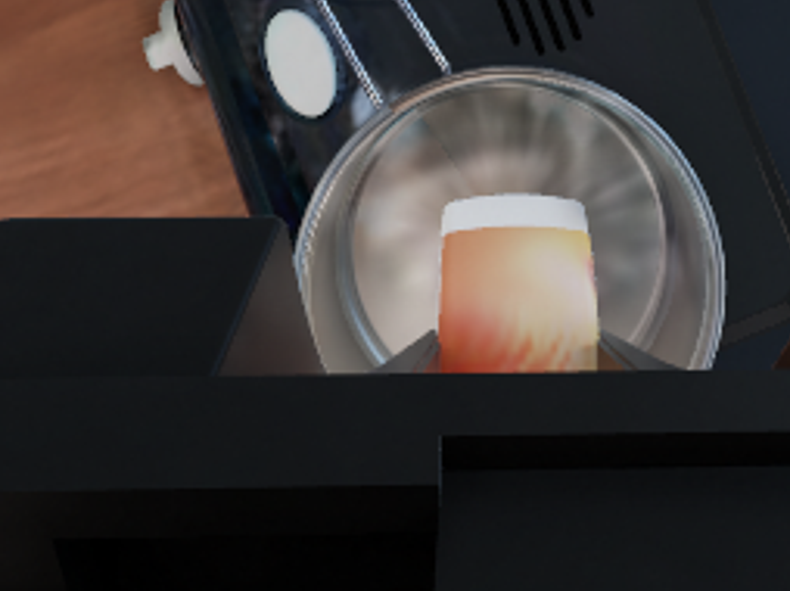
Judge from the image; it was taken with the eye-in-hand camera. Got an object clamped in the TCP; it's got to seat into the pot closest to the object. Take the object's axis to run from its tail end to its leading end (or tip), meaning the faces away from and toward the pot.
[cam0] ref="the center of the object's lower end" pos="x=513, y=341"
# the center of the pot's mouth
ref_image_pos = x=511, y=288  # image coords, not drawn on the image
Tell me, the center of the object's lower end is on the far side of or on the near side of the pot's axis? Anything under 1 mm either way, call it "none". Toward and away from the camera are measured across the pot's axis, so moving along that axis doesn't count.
none

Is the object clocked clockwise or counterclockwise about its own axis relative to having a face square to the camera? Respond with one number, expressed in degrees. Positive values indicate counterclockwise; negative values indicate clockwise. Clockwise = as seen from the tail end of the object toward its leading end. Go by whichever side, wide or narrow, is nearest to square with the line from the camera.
-3
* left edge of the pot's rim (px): x=304, y=301
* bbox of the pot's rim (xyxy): [306, 81, 713, 504]
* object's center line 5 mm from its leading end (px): x=514, y=355
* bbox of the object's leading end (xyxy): [443, 191, 583, 495]
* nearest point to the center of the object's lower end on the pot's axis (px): x=513, y=338
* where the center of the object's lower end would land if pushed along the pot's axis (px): x=511, y=291
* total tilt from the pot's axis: 3°
